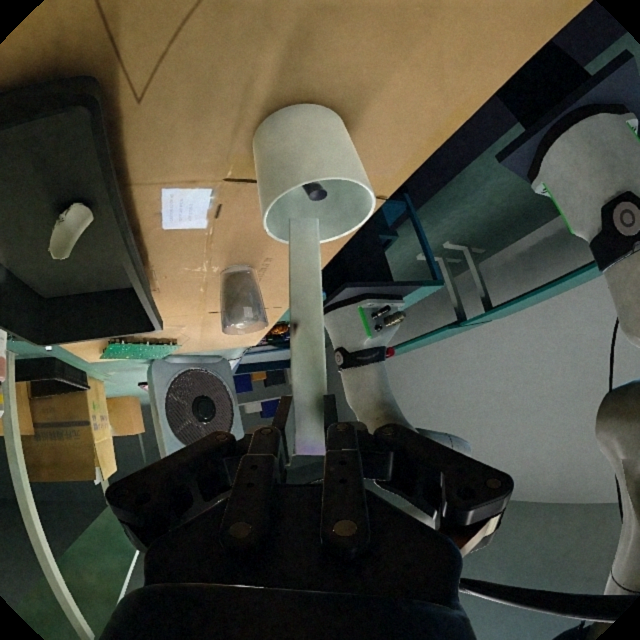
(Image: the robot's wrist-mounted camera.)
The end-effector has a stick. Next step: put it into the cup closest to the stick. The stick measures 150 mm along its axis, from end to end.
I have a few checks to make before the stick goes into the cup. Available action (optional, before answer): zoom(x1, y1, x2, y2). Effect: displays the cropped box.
zoom(140, 120, 420, 400)
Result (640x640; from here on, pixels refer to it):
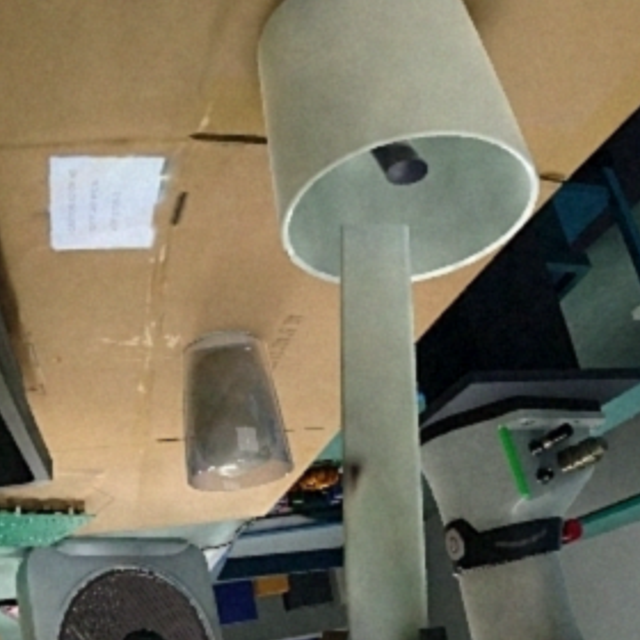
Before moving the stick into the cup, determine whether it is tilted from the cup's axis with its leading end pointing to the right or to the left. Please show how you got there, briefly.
Leading end at (373, 226)
50 mm back along its center line: (376, 382)
If it were straight, that would be at (409, 378)
The difference has a component of 32.6 px to the left
At about 3.72 px/mm, that's 32.6 / 3.72 = 8.8 mm
Its tail end leans asin(8.8 / 50) = 10° that way, so its leading end points to the right
So: right
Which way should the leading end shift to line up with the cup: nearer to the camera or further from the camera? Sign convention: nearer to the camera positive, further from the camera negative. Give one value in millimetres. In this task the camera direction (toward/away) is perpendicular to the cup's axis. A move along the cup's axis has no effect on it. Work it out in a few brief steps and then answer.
Leading end at (373, 226), cup at (412, 220)
Gap along the axis ≈ 5.1 mm
Pushed straight in, it lands at (370, 213)
Its miss has a component of 17.1 px nearer to the camera
Scale that way ≈ 1.79 px/mm
Offset = 17.1 / 1.79 = 9.6 mm
So: -9.6
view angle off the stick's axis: 56°
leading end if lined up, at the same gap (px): (416, 233)
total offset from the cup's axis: 15.3 mm
